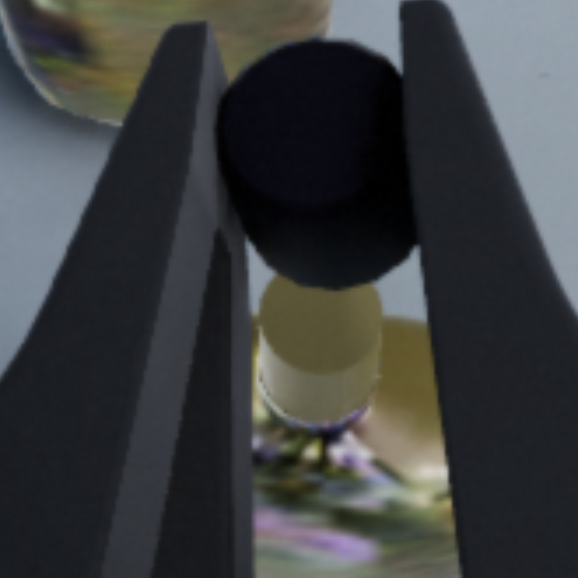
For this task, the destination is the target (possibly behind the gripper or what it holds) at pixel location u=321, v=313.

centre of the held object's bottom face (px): (336, 200)
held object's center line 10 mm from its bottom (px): (320, 144)
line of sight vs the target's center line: 24 degrees
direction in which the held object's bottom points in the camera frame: [0.15, 0.57, 0.81]
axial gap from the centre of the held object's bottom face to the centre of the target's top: 0.0295 m
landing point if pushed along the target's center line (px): (329, 351)
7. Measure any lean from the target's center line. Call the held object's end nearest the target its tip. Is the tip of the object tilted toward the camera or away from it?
away
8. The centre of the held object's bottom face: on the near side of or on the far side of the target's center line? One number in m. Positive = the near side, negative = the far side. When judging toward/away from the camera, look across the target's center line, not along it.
+0.0036
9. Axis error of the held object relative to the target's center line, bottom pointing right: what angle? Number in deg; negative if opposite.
+8
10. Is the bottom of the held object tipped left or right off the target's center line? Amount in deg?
8 degrees right
